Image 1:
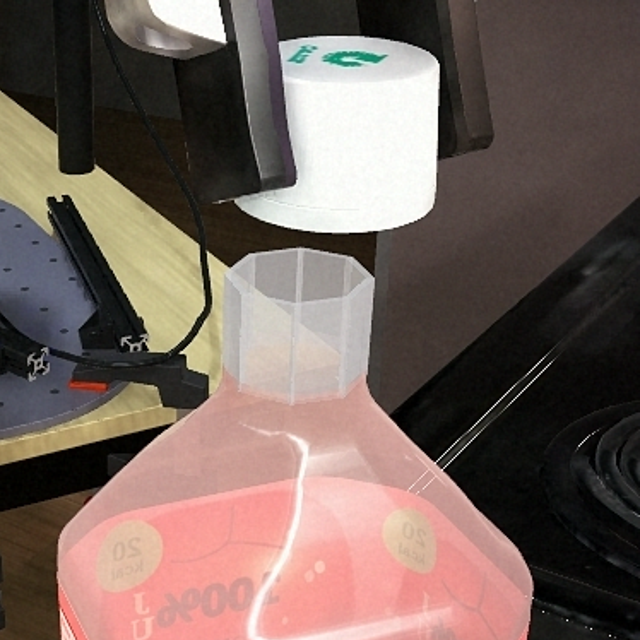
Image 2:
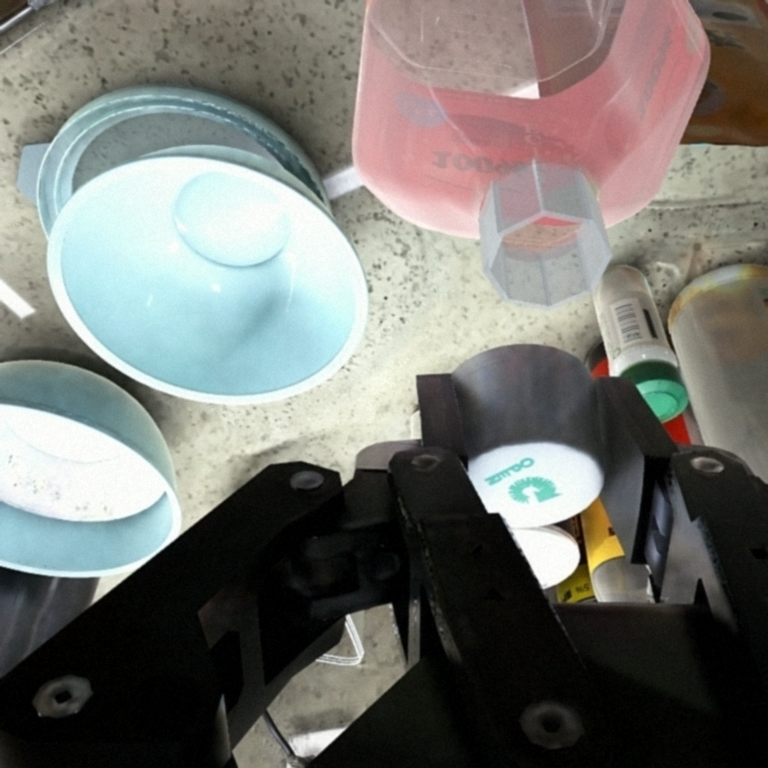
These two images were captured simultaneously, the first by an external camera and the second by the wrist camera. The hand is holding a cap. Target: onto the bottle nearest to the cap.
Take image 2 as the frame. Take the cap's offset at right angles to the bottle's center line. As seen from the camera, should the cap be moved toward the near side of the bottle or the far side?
near
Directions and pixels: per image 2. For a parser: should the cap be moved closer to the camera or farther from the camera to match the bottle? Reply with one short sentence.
It should be moved closer to the camera.
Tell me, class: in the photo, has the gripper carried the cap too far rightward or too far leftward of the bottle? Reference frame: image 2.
It has carried it too far leftward.
